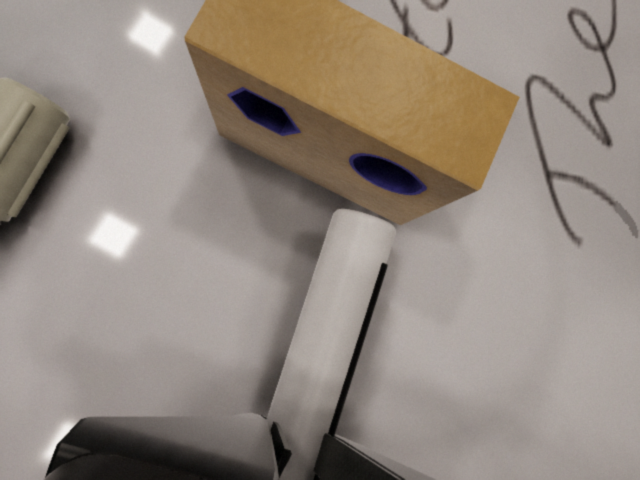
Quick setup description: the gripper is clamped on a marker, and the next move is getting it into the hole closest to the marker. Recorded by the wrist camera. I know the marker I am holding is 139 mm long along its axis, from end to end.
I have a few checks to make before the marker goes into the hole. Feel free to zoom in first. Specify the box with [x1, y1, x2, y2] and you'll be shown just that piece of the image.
[190, 140, 510, 460]
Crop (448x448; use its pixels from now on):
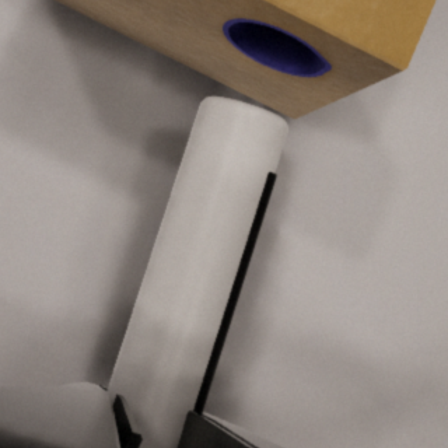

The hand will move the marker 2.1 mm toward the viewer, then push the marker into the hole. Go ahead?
No. Tilt the marker's tail end 7.1° to the left and 5.8° toward the viewer, pivoting on its leading end. Then make that move, and push it straight in.
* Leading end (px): (246, 108)
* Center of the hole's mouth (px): (275, 50)
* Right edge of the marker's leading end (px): (290, 122)
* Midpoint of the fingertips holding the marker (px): (132, 437)
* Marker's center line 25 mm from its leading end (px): (205, 237)
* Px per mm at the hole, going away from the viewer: 1.9
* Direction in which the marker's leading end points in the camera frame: [0.31, -0.95, 0.05]
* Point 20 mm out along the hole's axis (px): (231, 146)
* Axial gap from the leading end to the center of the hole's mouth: 11.9 mm
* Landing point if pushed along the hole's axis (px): (272, 53)
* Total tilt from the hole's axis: 9.2°
